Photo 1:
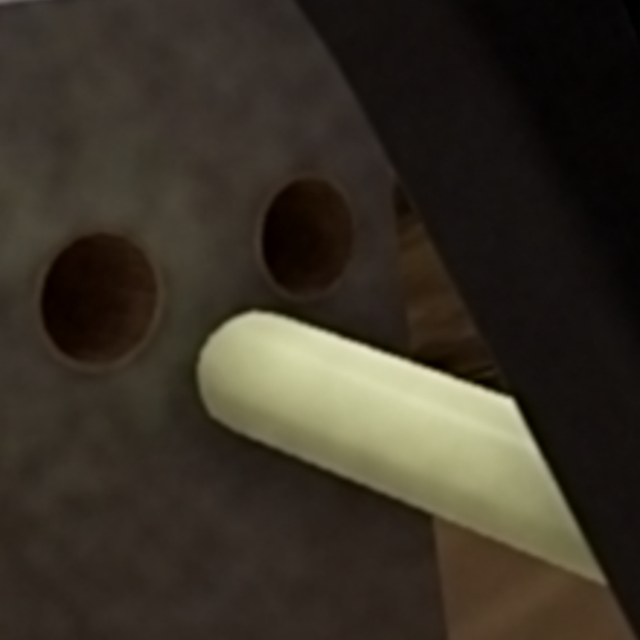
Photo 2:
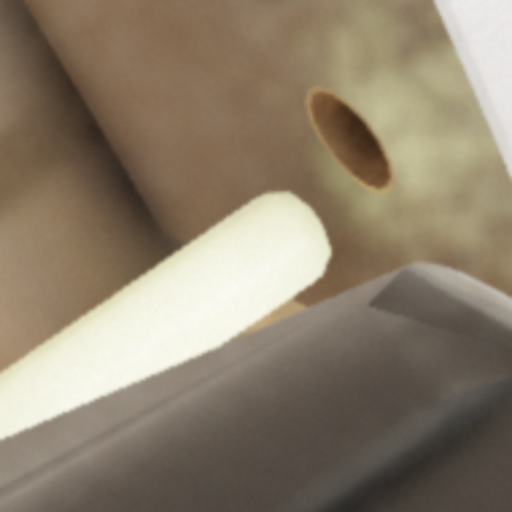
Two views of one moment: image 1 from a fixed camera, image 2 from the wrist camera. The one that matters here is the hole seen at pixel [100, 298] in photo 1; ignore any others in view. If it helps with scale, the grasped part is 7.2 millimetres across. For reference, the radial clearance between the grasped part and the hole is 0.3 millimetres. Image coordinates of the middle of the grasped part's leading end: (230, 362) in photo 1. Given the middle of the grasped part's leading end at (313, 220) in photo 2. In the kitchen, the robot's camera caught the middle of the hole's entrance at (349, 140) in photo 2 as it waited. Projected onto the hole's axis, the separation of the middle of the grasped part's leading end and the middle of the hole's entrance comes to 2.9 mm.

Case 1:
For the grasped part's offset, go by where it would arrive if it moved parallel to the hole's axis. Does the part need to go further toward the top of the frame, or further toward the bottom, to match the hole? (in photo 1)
Further toward the top
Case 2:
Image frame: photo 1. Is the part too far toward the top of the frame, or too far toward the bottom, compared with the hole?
Too far toward the bottom
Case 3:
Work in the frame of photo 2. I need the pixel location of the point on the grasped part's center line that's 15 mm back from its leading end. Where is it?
(143, 336)
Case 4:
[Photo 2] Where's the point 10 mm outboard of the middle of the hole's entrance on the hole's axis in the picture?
(238, 227)
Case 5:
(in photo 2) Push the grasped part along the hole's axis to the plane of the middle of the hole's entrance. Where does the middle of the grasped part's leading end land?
(342, 197)
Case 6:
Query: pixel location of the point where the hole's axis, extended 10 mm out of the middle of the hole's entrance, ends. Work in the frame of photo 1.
(200, 316)
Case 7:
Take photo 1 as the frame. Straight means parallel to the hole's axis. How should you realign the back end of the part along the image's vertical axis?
Tilt it up
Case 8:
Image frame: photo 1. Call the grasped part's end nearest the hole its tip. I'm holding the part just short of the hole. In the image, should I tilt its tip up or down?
Down
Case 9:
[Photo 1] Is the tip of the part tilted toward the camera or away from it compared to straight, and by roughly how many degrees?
Toward the camera, 2°
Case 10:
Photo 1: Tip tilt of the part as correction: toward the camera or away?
As correction, the tip should be tilted 2° away from the camera.
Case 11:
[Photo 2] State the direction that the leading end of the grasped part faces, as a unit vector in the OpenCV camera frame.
[0.83, -0.56, 0.06]
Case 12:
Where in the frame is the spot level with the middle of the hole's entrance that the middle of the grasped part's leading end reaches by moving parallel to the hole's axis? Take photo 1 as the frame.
(202, 356)
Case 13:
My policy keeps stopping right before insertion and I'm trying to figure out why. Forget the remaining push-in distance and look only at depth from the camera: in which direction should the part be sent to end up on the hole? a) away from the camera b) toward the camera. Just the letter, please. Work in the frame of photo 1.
b
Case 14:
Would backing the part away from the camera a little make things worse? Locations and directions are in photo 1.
Yes
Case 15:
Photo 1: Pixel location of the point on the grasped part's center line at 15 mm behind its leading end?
(394, 426)
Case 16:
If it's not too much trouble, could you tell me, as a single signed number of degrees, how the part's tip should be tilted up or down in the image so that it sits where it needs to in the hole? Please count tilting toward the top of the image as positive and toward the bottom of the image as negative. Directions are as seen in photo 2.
+4°
